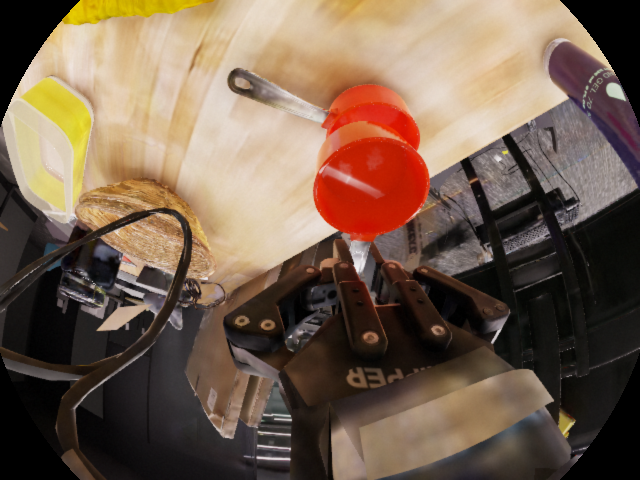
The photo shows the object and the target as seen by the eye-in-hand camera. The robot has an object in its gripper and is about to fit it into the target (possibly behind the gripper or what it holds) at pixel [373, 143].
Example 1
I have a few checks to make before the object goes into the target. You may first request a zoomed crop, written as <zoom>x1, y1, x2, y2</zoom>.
<zoom>250, 30, 500, 280</zoom>
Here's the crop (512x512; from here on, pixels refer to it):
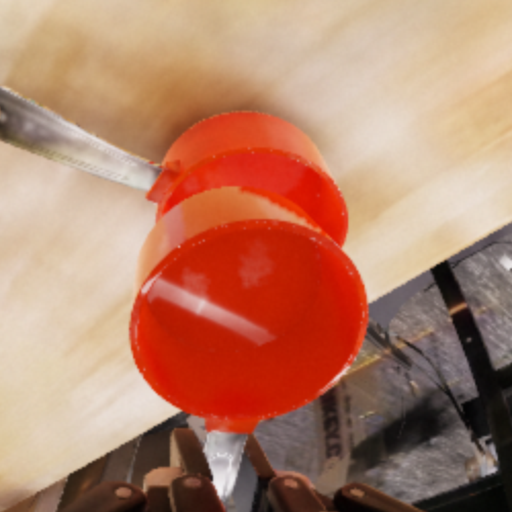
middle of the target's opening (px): (253, 233)
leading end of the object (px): (233, 276)
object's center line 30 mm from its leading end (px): (252, 330)
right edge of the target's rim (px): (343, 224)
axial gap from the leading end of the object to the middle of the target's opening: 34.6 mm
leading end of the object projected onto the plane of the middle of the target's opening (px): (225, 211)

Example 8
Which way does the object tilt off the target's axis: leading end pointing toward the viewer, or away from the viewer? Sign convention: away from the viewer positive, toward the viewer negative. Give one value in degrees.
+15

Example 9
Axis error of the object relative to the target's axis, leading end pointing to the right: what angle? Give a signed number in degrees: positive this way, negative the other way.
-7

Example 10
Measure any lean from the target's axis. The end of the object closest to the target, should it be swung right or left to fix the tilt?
It should be swung right.

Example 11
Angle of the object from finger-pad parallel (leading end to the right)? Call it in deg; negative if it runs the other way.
0

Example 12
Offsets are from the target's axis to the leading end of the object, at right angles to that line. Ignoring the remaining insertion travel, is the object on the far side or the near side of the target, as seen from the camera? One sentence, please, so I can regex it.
It is on the near side.

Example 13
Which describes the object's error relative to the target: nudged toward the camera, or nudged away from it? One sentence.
It's nudged toward the camera.
